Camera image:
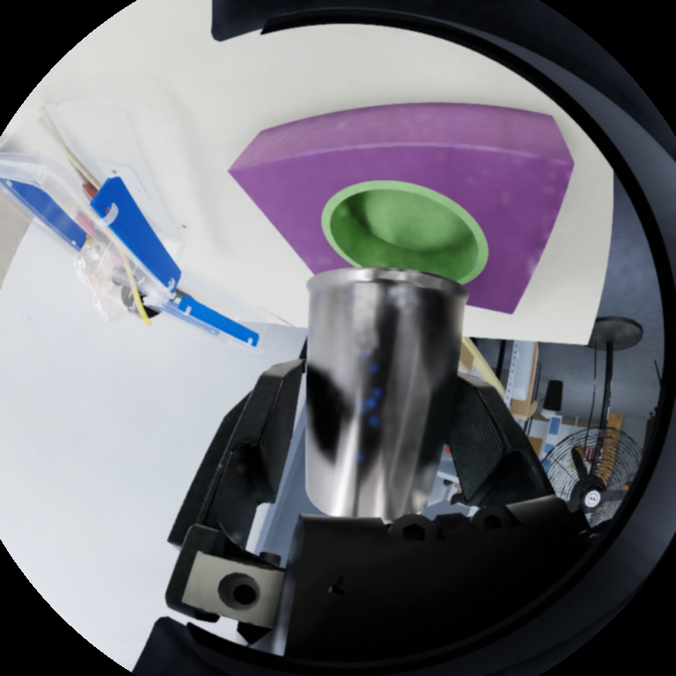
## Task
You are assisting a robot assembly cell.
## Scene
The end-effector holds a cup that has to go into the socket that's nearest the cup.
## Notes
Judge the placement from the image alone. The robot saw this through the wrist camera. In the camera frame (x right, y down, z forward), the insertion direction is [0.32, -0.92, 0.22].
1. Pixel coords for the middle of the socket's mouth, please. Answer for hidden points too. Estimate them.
(402, 246)

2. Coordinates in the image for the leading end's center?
(387, 292)

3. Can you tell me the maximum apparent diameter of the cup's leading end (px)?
163 px

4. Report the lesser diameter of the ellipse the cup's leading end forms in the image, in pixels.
40 px

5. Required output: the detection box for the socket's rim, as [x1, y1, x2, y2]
[330, 189, 478, 285]

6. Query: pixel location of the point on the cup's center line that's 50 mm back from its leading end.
(376, 427)

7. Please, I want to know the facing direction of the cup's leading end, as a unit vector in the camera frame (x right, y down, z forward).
[0.08, -1.00, 0.05]

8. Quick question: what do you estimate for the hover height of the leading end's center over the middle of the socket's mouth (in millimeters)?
21.1 mm

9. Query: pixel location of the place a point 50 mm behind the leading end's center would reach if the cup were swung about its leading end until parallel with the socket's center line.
(344, 426)

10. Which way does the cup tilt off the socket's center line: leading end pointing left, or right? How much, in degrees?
Left, 13 degrees

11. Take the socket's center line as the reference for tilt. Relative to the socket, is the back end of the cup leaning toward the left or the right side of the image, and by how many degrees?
Toward the right side, 13 degrees

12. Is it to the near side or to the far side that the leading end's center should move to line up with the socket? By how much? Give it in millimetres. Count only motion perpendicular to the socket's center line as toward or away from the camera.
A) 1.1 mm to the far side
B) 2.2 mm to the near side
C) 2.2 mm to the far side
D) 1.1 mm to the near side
D

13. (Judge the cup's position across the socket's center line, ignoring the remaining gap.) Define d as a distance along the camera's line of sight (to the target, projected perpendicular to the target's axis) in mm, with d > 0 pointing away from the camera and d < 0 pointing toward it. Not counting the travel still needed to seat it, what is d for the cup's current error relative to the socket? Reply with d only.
1.1

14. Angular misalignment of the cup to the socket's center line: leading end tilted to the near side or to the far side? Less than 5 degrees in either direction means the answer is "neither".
Near side

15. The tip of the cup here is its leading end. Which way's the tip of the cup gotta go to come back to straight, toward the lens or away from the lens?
Away

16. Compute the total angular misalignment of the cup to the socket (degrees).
17 degrees
